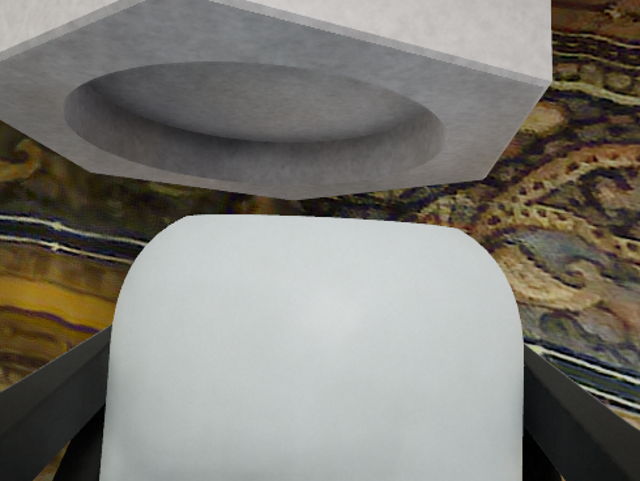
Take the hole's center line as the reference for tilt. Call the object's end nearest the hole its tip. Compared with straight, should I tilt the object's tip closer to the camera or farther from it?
Farther from the camera.

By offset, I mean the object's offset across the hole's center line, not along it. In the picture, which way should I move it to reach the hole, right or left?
left
